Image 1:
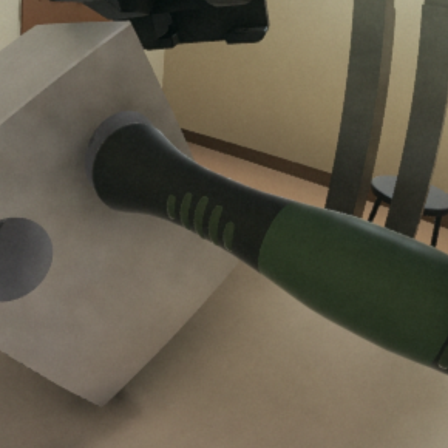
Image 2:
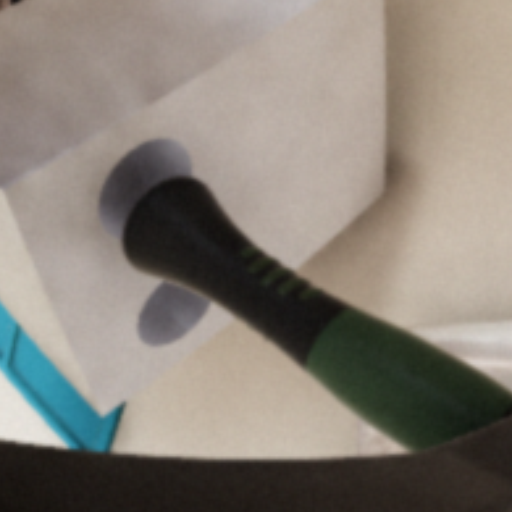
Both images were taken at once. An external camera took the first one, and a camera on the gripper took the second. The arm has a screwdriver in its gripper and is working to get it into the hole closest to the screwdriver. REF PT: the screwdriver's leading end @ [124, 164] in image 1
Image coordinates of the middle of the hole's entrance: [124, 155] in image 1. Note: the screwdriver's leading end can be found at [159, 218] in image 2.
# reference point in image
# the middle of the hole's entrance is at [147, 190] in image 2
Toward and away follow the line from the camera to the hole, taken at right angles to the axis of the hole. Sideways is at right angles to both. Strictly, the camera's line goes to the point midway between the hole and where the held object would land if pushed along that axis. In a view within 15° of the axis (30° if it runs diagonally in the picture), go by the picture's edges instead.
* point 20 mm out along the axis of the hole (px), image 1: [189, 185]
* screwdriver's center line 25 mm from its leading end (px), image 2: [269, 298]
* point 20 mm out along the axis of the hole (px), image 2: [229, 251]
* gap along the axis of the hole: 4.4 mm
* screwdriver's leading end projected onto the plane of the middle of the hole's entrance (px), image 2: [142, 205]
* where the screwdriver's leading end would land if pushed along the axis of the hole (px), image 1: [112, 158]
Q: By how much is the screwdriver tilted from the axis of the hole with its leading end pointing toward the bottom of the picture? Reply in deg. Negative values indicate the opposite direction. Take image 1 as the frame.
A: 0
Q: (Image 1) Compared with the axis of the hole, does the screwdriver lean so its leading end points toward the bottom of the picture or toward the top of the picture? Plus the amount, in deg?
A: 0°
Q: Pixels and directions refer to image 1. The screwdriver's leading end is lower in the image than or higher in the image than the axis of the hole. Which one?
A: lower
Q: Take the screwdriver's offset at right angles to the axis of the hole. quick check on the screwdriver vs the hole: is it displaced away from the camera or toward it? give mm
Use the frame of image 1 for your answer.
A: toward the camera, 2.5 mm
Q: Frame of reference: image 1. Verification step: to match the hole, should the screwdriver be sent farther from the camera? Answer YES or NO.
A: YES
